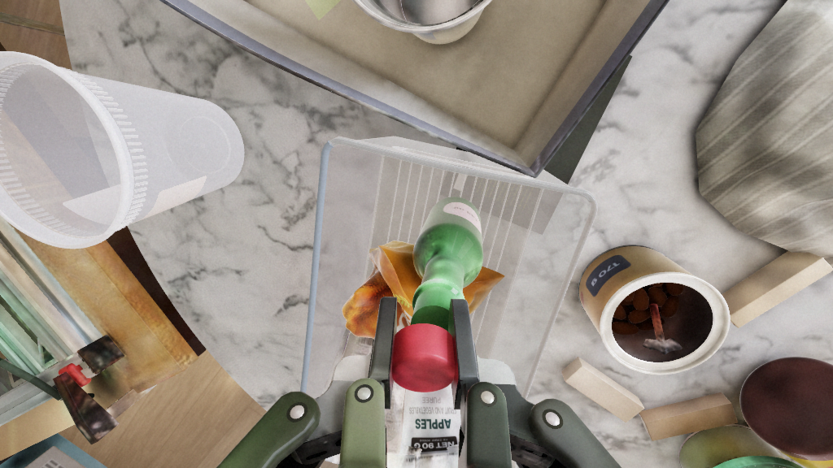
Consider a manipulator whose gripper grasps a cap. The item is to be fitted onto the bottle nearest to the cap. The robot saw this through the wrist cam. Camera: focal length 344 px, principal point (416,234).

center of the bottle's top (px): (434,327)
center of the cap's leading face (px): (423,343)
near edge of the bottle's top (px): (438,305)
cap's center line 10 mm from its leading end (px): (422,365)
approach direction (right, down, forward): [0.15, -0.30, 0.94]
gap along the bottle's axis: 15 mm
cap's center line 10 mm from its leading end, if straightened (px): (419,359)
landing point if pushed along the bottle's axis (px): (428,322)
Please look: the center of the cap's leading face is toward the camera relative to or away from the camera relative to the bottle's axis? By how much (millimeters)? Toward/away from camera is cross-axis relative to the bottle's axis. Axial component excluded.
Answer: toward, 2 mm
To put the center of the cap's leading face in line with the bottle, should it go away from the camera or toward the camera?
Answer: away
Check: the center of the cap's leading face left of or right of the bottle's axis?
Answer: left
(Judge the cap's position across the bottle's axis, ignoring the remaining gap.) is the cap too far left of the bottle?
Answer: yes
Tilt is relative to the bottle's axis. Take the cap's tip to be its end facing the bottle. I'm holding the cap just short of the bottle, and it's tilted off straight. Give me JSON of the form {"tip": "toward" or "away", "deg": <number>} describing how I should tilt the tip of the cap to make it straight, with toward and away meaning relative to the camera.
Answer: {"tip": "away", "deg": 17}
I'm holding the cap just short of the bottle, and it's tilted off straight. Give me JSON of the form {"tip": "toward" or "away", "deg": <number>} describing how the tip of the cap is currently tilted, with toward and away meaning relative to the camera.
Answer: {"tip": "toward", "deg": 17}
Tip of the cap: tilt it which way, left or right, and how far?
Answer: 9° to the right
